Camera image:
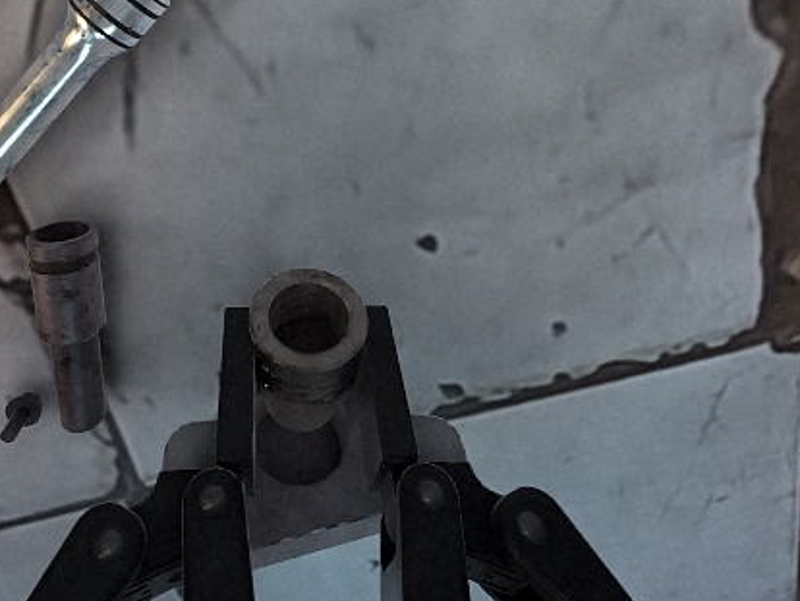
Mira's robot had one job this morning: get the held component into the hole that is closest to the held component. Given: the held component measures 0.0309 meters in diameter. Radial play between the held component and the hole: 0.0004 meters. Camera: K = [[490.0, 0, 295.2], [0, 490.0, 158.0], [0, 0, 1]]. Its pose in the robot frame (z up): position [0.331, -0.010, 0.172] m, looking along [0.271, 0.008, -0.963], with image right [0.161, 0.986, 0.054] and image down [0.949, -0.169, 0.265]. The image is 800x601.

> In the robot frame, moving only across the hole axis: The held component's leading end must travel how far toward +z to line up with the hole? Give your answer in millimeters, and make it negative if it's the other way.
6.4
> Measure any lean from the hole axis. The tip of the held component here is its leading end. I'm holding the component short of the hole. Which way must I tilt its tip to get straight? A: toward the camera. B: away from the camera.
B
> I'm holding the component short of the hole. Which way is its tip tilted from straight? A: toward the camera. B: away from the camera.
A
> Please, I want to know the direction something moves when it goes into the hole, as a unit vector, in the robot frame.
[0.87, -0.15, -0.47]
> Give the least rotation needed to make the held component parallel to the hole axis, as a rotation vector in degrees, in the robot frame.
[1, 5, 0]
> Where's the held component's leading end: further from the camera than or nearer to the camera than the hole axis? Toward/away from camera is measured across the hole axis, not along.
further
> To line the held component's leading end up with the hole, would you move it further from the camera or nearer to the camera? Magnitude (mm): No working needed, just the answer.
nearer, 7.2 mm
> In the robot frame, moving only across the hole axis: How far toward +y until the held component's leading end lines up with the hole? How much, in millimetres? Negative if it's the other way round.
-1.5
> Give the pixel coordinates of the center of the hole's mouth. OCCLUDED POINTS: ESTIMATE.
(298, 425)
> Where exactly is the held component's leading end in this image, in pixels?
(301, 393)
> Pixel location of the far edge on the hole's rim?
(304, 374)
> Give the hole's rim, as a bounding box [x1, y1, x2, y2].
[247, 374, 349, 485]
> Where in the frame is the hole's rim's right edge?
(349, 433)
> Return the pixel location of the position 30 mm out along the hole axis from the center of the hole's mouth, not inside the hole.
(303, 386)
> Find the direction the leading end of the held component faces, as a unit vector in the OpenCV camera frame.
[-0.04, 0.79, 0.62]
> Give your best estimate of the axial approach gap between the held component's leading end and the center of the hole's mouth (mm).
6.0 mm
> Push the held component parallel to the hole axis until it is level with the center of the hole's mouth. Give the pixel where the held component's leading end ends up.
(300, 401)
